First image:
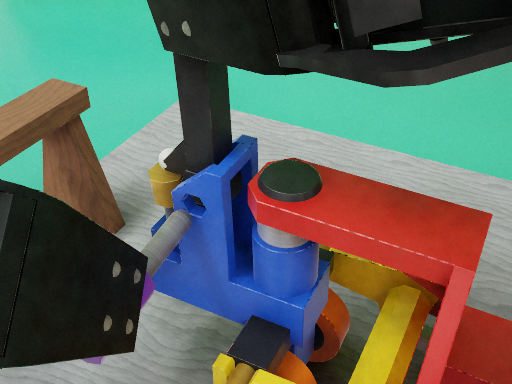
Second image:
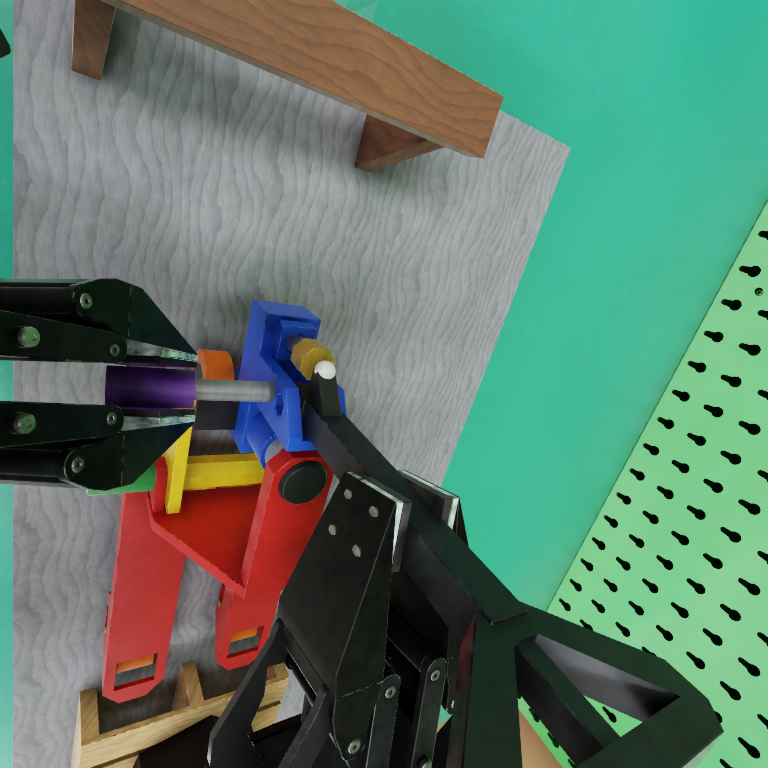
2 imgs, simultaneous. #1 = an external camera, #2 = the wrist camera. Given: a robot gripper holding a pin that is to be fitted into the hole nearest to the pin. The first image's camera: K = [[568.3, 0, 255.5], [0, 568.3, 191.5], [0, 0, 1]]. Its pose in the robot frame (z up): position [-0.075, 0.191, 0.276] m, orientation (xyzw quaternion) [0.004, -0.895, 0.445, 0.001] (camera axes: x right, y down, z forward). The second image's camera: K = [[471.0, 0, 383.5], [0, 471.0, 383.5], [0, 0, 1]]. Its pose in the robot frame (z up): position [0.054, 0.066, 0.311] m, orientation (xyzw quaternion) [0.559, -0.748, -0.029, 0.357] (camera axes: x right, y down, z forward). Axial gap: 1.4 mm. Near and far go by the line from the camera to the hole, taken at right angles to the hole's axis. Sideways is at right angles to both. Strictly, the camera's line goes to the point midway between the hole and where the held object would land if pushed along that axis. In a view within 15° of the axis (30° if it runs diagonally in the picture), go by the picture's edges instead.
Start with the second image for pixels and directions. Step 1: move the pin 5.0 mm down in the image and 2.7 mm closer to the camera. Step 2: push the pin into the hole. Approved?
Not yet. Tilt the pin's back end 4° closer to the camera, pivoting on its leading end. Then make that move, and slide it straight in.
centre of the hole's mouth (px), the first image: (193, 205)
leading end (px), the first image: (184, 215)
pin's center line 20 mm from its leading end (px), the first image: (153, 255)
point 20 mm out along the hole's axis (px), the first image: (160, 241)
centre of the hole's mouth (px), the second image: (278, 404)
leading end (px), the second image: (273, 392)
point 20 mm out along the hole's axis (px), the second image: (227, 403)
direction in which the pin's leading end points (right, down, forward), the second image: [0.87, 0.04, 0.49]
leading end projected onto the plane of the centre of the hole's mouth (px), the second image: (276, 392)
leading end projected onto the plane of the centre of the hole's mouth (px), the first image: (187, 213)
